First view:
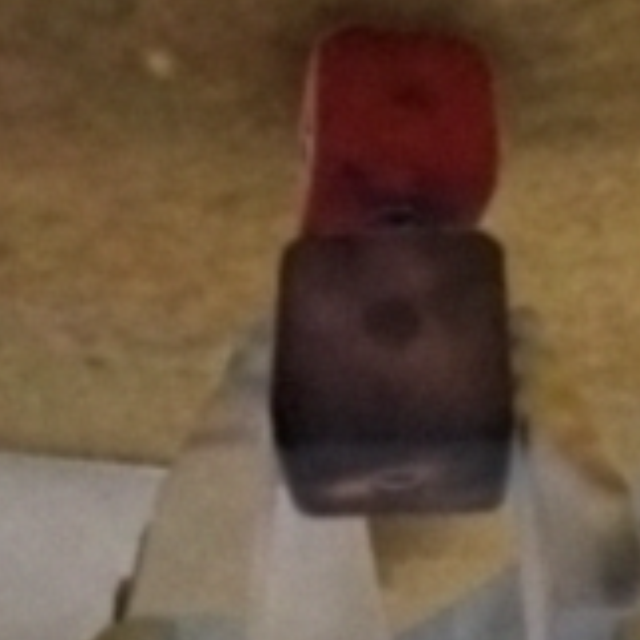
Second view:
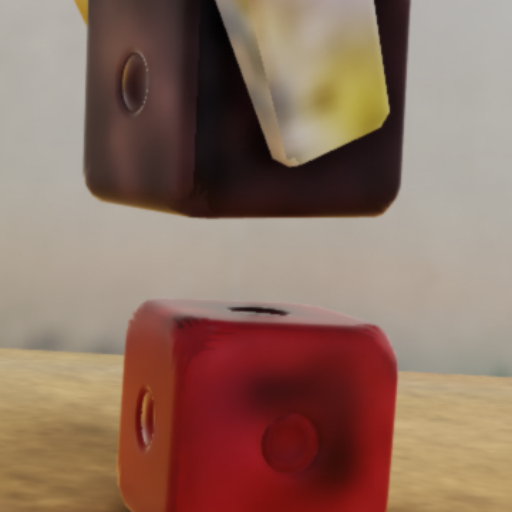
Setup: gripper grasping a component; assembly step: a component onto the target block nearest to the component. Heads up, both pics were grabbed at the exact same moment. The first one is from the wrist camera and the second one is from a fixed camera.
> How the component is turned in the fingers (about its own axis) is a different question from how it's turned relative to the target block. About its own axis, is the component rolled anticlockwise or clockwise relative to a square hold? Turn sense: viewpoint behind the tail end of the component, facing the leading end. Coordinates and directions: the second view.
Anticlockwise
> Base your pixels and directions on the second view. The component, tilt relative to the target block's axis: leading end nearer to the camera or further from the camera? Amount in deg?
2° further
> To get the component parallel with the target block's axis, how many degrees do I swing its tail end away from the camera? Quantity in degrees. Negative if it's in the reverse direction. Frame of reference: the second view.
2
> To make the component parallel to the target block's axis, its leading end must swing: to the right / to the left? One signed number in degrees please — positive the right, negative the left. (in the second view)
-2
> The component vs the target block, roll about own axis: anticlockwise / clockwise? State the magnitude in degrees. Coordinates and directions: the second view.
12° anticlockwise
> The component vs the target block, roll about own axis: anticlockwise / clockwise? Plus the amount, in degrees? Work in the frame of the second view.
12° anticlockwise
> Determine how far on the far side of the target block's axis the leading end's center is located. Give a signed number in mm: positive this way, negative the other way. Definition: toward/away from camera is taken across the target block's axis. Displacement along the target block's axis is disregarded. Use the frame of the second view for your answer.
-2.8
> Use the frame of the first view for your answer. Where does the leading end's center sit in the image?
(395, 280)
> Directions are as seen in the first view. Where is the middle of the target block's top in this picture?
(395, 221)
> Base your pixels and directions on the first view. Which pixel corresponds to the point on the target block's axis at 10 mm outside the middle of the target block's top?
(396, 270)
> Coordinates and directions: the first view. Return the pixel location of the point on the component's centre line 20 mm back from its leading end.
(396, 387)
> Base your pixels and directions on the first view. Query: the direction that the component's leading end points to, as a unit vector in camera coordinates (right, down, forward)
[-0.02, -0.81, 0.58]
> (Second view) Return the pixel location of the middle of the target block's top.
(258, 311)
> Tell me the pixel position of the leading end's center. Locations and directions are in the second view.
(235, 209)
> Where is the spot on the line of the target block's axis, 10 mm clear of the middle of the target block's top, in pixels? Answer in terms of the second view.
(263, 244)
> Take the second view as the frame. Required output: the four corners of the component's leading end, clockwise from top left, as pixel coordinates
(79, 200), (271, 200), (403, 219), (191, 220)
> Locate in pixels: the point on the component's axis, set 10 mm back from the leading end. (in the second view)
(238, 141)
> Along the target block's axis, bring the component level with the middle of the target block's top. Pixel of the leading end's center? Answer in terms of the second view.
(228, 310)
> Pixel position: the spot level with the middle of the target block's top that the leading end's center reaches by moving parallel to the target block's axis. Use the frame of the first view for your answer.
(394, 205)
